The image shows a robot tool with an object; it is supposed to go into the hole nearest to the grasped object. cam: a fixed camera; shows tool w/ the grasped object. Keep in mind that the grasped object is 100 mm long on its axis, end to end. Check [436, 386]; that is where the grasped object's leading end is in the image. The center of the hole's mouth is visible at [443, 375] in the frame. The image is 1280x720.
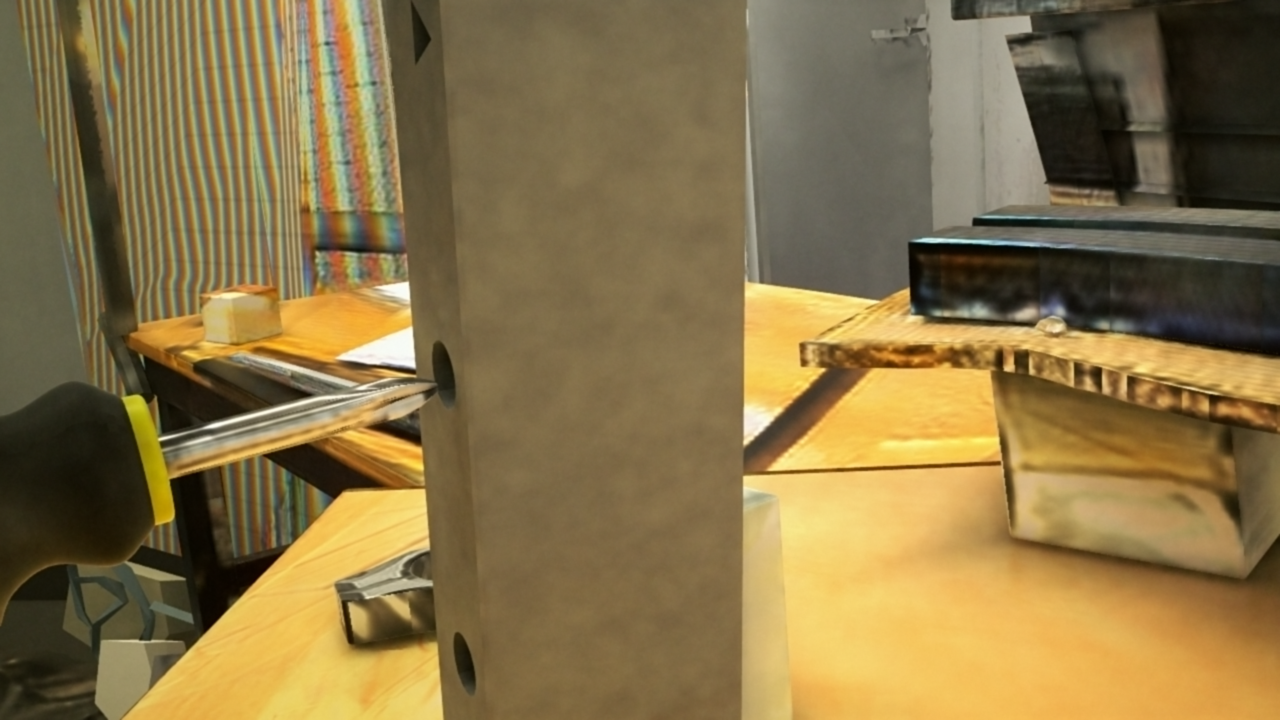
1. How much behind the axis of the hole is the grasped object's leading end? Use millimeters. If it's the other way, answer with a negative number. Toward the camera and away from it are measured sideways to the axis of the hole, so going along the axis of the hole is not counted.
-4.4
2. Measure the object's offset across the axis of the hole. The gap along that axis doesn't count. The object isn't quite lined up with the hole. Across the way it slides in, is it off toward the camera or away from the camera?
toward
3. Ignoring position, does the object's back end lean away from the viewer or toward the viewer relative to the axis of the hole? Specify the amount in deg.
1° away
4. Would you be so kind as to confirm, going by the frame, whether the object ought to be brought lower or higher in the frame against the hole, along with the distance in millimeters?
Higher, 1.3 mm
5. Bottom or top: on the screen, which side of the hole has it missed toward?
bottom
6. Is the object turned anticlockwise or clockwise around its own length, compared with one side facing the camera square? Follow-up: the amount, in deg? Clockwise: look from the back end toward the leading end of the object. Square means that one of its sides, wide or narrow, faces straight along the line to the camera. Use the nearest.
25° clockwise
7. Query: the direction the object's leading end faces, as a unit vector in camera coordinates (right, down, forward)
[0.89, -0.24, 0.39]
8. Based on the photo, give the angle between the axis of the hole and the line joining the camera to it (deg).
74
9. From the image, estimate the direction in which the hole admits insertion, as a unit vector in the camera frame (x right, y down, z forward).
[0.90, -0.17, 0.41]
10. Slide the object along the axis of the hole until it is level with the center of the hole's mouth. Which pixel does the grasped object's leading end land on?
[454, 382]
